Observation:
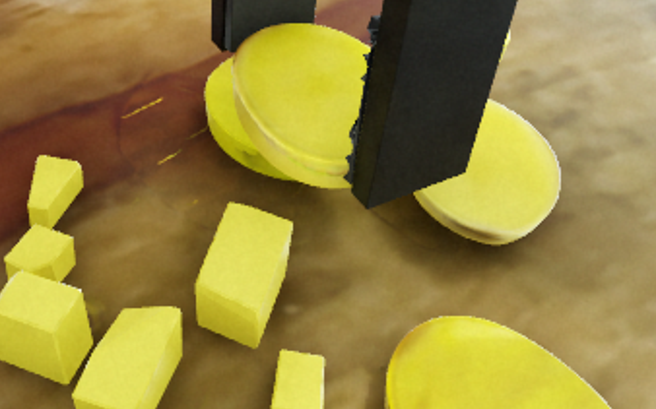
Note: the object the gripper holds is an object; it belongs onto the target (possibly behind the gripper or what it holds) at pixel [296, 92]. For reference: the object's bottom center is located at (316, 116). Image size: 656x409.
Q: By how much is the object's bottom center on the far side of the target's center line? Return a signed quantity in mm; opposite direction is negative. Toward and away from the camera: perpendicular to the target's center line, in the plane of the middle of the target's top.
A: -33.9

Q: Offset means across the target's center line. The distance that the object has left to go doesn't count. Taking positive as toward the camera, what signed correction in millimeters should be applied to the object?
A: -33.9 mm

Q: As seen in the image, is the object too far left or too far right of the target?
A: Too far right
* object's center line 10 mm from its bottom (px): (320, 86)
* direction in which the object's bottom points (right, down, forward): [0.01, 0.75, 0.66]
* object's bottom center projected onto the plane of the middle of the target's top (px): (308, 171)
